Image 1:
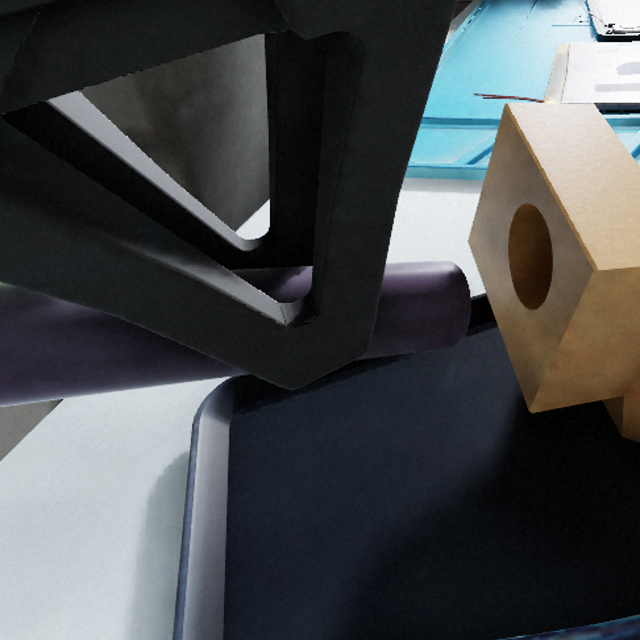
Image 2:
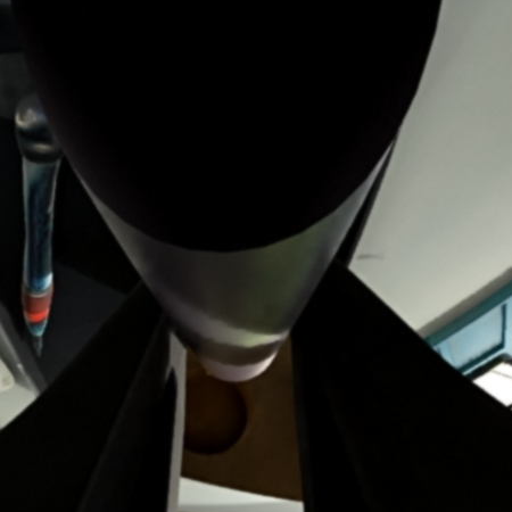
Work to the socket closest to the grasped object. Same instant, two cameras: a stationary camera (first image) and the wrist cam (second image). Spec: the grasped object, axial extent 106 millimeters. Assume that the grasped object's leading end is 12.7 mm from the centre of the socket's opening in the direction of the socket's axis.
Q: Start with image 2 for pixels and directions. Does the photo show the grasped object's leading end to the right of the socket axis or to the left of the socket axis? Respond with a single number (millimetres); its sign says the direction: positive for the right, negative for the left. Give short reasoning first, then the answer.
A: Leading end at [235, 339], socket at [208, 408]
Gap along the axis ≈ 12.7 mm
Pushed straight in, it lands at [228, 355]
Its miss has a component of 20.2 px to the right
Scale that way ≈ 4.36 px/mm
Offset = 20.2 / 4.36 = 4.6 mm
Final answer: +4.6
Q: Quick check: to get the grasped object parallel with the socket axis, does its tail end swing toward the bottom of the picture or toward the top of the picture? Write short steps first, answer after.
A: Leading end at [235, 339]
50 mm back along its center line: [233, 252]
If it were straight, that would be at [292, 201]
The difference has a component of 49.3 px toward the bottom of the picture
At about 8.2 px/mm, that's 49.3 / 8.2 = 6.0 mm
Its tail end leans asin(6.0 / 50) = 7° that way, so its leading end points toward the top of the picture
Final answer: Up
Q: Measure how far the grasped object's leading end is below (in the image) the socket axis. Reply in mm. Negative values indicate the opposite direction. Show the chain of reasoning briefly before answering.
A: Leading end at [235, 339], socket at [208, 408]
Gap along the axis ≈ 12.7 mm
Pushed straight in, it lands at [228, 355]
Its miss has a component of 54.0 px toward the top of the picture
Scale that way ≈ 4.18 px/mm
Offset = 54.0 / 4.18 = 12.9 mm
Final answer: -12.9
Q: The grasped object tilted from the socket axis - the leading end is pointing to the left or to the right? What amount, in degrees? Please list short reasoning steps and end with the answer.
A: Leading end at [235, 339]
50 mm back along its center line: [233, 252]
If it were straight, that would be at [292, 201]
The difference has a component of 60.9 px to the left
At about 9.46 px/mm, that's 60.9 / 9.46 = 6.4 mm
Its tail end leans asin(6.4 / 50) = 7° that way, so its leading end points to the right
Final answer: 7° right
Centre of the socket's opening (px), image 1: [529, 257]
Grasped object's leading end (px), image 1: [452, 304]
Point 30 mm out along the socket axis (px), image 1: [373, 270]
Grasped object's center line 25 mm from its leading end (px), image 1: [327, 316]
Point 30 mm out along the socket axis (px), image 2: [221, 383]
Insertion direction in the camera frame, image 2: [-0.09, 0.56, 0.82]
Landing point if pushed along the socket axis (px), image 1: [510, 297]
